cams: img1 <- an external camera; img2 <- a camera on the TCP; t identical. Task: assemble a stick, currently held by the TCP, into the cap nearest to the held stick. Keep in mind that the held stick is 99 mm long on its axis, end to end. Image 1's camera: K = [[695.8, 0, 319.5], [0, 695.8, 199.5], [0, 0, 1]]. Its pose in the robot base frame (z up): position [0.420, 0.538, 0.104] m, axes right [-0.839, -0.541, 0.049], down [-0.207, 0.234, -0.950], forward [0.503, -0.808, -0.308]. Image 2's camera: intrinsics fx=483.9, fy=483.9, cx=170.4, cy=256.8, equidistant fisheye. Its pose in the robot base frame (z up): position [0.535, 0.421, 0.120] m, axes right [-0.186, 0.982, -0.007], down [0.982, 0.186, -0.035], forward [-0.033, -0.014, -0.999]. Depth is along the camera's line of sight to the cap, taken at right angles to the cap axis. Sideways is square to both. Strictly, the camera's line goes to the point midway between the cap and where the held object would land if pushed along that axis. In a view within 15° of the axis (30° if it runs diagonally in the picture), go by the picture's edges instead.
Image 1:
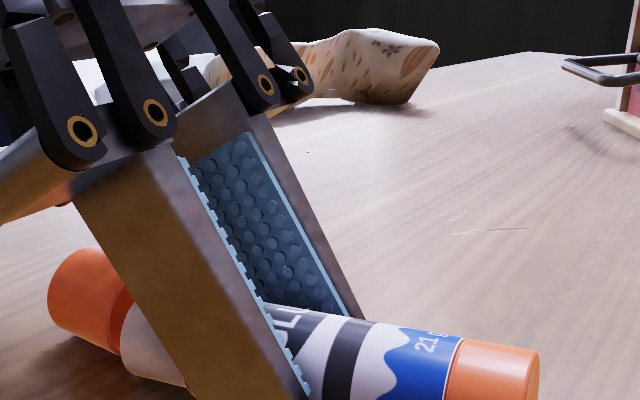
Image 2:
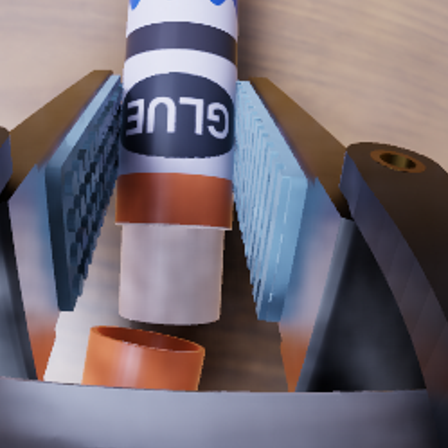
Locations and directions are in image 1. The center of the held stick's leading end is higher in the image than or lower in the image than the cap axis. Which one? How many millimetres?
lower, 4.4 mm
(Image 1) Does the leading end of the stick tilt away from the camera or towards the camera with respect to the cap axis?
towards
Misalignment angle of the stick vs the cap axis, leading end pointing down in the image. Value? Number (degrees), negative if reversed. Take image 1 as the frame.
9
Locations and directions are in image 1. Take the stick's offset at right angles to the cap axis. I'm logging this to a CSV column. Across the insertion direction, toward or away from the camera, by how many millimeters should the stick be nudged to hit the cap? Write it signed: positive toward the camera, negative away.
-1.3
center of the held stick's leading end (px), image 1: (148, 332)
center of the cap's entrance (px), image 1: (143, 311)
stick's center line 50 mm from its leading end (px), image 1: (318, 368)
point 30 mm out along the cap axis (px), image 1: (227, 346)
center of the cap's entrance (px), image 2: (148, 338)
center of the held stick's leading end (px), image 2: (169, 315)
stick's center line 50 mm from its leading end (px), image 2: (179, 97)
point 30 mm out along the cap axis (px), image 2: (173, 206)
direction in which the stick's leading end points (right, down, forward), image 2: [-0.05, 1.00, 0.05]
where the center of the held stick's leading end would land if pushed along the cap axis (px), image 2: (164, 340)
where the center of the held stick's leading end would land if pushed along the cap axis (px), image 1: (133, 325)
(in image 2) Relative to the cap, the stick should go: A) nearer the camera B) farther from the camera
A
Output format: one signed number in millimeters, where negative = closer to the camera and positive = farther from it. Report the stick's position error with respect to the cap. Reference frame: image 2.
2.6
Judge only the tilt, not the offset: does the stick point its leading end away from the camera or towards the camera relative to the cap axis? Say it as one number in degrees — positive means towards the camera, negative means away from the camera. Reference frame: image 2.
-5
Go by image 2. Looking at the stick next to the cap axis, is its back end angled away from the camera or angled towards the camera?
towards
